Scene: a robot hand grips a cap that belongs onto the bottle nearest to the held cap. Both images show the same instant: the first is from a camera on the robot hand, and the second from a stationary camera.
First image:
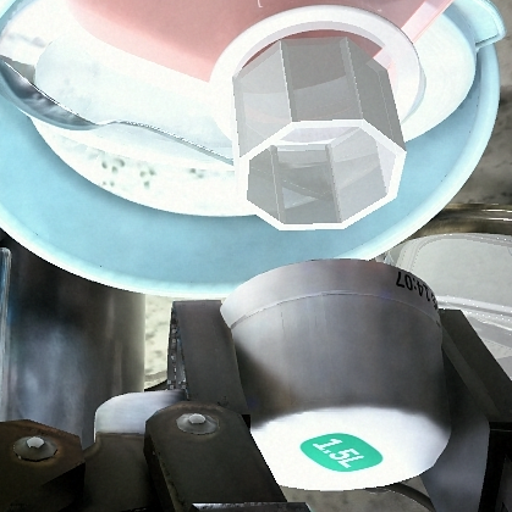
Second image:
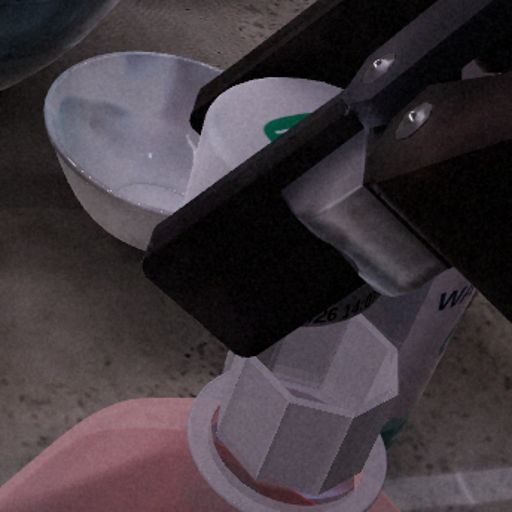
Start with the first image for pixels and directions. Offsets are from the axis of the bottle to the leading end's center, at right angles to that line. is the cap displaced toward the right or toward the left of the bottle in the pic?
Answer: toward the left
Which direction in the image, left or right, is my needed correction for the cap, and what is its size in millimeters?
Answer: Right, 2.1 mm
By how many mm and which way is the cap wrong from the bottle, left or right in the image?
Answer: 2.1 mm left
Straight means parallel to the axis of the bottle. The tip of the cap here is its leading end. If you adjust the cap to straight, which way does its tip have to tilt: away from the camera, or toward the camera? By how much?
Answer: Away from the camera, 6 degrees
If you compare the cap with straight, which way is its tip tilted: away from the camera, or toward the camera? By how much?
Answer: Toward the camera, 6 degrees
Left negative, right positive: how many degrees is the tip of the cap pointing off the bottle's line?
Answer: 2°
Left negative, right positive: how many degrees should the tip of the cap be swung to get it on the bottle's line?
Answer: -2°
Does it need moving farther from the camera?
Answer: No.
